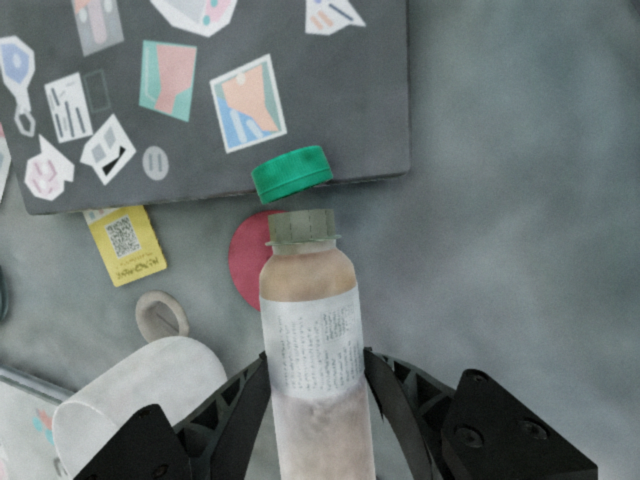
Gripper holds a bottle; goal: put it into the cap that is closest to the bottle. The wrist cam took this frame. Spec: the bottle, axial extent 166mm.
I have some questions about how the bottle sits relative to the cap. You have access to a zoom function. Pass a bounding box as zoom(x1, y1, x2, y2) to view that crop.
zoom(160, 140, 460, 440)
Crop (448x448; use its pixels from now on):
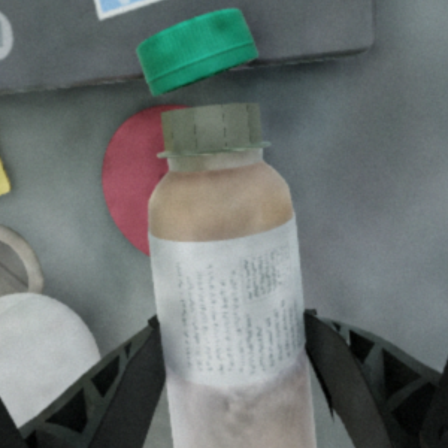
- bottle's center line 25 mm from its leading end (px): (218, 177)
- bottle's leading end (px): (210, 108)
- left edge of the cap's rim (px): (162, 94)
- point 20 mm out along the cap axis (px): (226, 128)

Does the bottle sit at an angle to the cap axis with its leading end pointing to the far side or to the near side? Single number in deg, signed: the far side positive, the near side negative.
6.9

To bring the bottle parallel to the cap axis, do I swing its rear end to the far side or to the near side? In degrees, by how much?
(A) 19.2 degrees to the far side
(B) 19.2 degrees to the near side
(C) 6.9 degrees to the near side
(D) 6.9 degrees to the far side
D

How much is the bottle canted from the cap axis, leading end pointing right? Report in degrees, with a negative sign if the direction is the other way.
15.3

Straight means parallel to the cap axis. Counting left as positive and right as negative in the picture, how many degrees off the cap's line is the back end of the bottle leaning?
15.3°
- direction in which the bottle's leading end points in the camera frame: [-0.10, -0.99, -0.07]
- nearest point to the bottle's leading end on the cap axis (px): (217, 105)
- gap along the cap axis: 10.8 mm

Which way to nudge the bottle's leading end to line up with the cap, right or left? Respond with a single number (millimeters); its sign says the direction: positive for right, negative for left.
2.7

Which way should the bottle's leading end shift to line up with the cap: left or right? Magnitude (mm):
right, 2.7 mm
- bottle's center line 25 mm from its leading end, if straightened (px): (235, 171)
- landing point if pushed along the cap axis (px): (199, 79)
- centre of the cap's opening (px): (206, 77)
